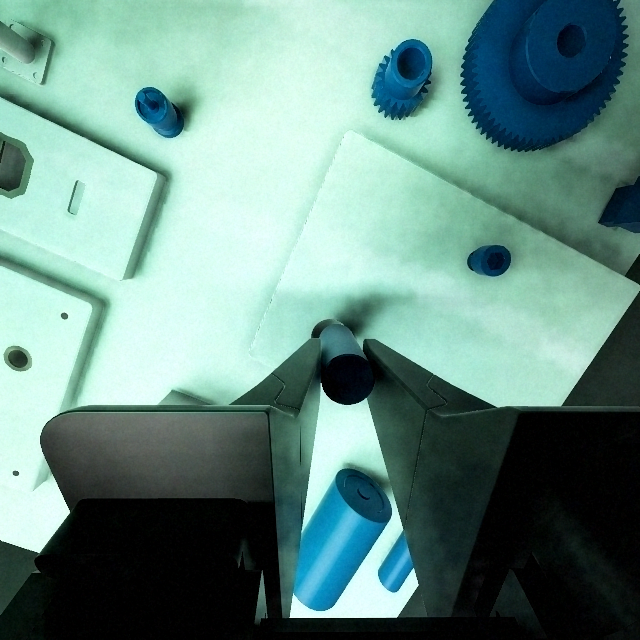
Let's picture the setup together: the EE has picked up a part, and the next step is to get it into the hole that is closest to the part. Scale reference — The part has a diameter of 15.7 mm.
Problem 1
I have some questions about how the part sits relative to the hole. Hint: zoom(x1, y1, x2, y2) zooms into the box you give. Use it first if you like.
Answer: zoom(280, 270, 420, 410)
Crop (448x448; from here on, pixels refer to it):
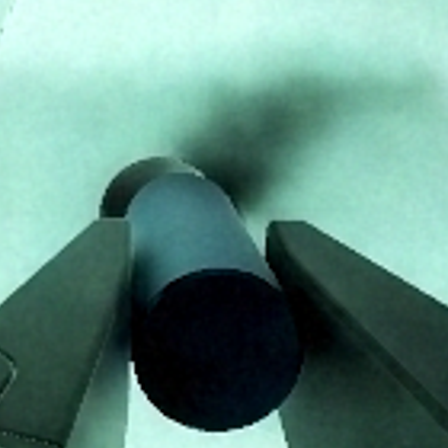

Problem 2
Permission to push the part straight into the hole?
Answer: Not yet. Tilt the part's back end 3° further from the camera, pivoting on its leading end. Move the part 2.5 mm to the left and 1.5 mm nearer to the camera. Then slide it straight in.

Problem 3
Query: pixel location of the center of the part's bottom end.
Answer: (180, 227)

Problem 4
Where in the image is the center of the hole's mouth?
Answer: (159, 215)

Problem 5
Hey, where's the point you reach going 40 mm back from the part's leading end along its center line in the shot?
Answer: (208, 320)

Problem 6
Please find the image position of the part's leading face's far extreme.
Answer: (193, 279)

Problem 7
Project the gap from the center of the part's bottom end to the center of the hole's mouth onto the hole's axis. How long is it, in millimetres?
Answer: 3.3 mm

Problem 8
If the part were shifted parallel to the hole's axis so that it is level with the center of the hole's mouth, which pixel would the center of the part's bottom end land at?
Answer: (178, 220)

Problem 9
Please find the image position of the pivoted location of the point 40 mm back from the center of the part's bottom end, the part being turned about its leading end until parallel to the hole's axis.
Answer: (211, 339)
